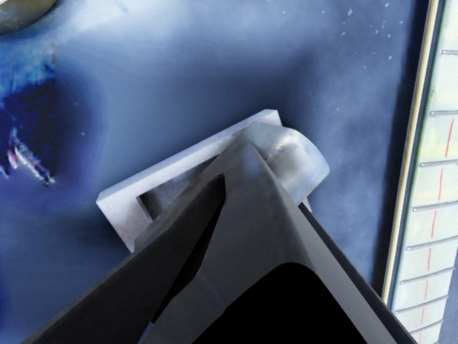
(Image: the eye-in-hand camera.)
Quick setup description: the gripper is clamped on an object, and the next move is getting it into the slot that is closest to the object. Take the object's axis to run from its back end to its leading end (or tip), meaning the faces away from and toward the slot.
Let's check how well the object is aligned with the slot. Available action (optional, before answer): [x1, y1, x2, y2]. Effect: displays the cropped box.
[90, 40, 350, 300]
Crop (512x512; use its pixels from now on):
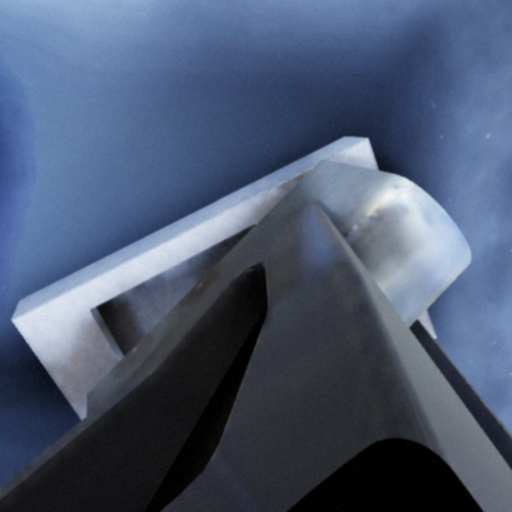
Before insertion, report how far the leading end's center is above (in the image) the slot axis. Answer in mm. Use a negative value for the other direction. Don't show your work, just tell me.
3
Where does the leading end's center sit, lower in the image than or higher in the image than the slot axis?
Higher
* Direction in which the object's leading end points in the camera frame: [-0.31, -0.26, 0.92]
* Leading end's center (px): [238, 307]
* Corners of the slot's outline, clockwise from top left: [86, 311], [325, 187], [352, 258], [130, 381]
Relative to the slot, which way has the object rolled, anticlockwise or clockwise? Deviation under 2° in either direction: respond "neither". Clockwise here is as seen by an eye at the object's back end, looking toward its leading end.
Anticlockwise
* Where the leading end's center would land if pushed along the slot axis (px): [211, 272]
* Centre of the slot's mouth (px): [229, 283]
